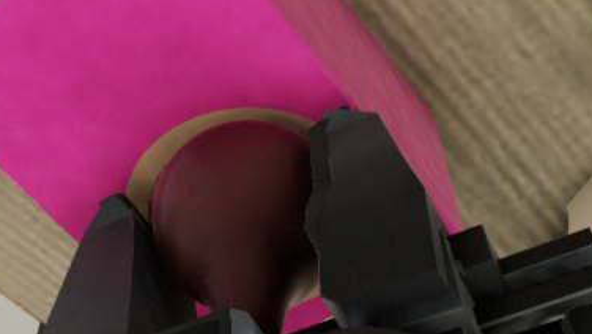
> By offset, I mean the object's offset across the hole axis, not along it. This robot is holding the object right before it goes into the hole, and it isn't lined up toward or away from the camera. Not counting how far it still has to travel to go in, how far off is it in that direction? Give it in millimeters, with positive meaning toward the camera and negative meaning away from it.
+9 mm

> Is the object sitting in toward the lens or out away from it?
in

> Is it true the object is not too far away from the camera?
Yes
